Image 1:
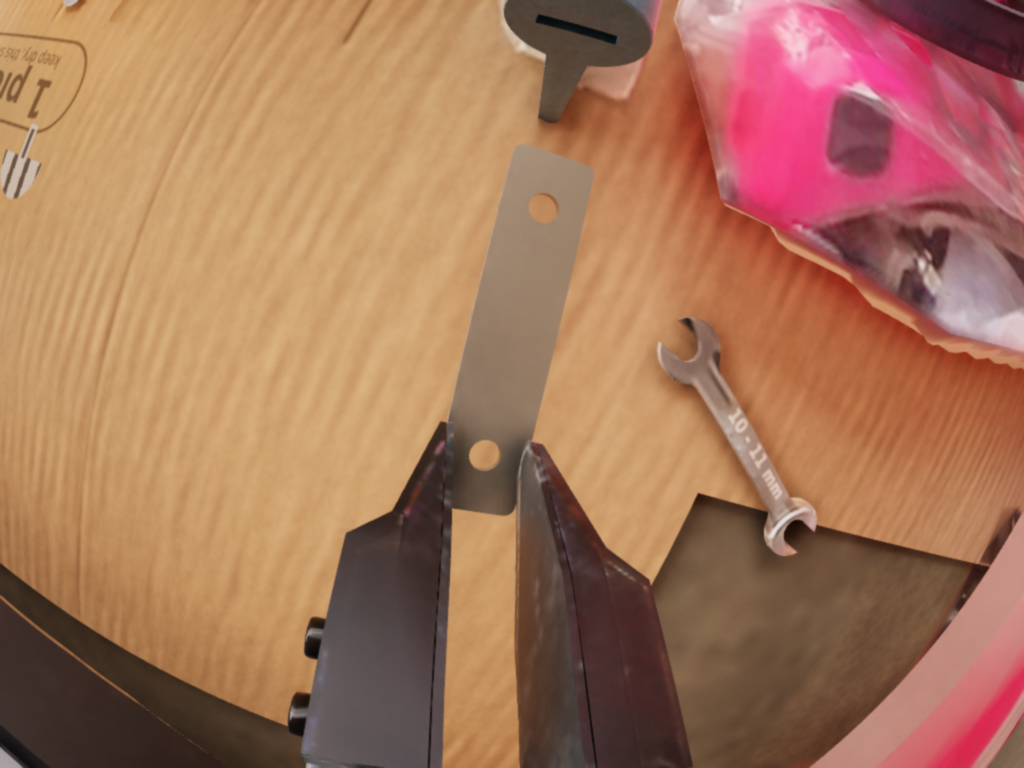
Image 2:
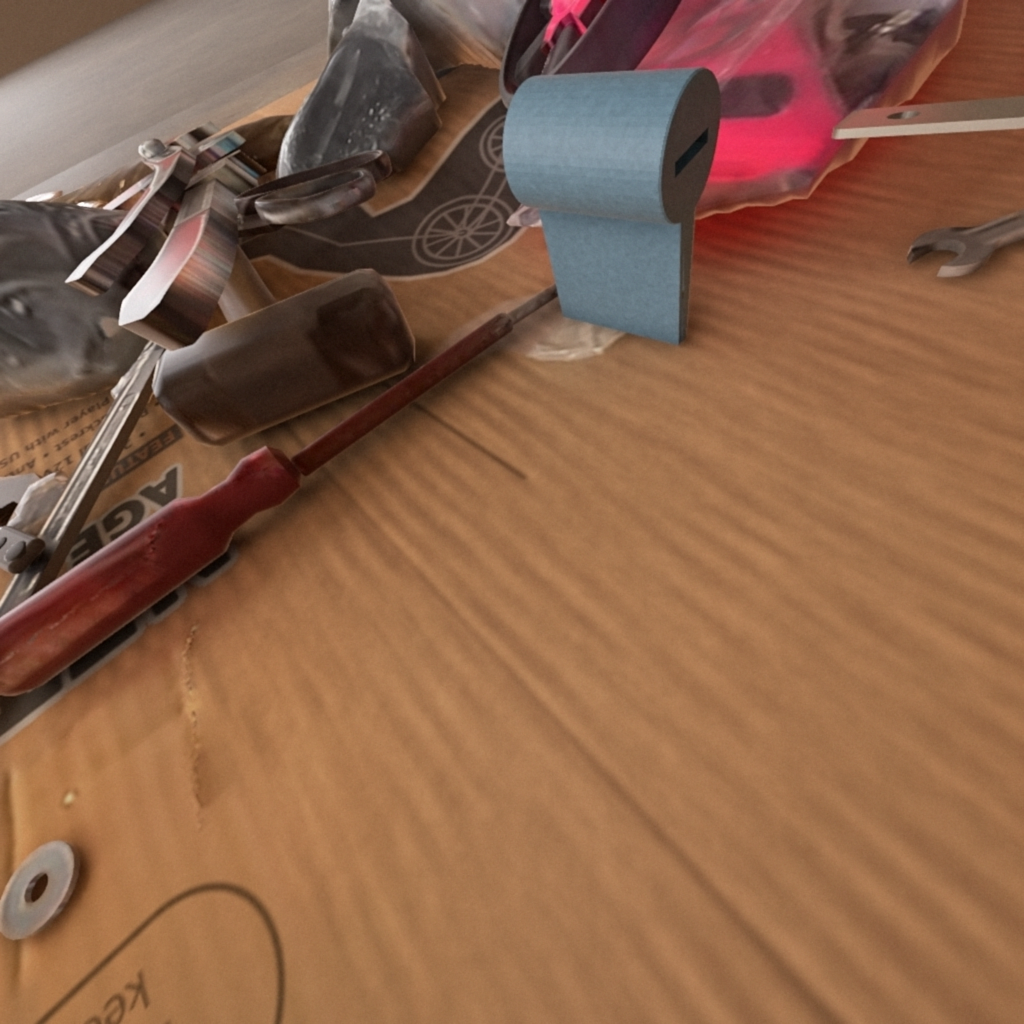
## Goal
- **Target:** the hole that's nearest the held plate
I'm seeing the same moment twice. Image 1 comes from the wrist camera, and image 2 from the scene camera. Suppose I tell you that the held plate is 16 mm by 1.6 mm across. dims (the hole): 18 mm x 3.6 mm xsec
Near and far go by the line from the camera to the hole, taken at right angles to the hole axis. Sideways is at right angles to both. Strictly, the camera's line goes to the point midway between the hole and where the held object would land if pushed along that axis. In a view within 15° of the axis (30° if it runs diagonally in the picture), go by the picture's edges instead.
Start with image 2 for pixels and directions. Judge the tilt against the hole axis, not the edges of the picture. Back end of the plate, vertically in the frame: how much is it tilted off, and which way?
4°, up
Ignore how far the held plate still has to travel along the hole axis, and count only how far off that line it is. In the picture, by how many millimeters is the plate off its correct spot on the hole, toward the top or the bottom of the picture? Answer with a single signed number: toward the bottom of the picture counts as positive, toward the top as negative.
-5.8 mm
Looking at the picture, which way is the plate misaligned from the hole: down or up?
Up
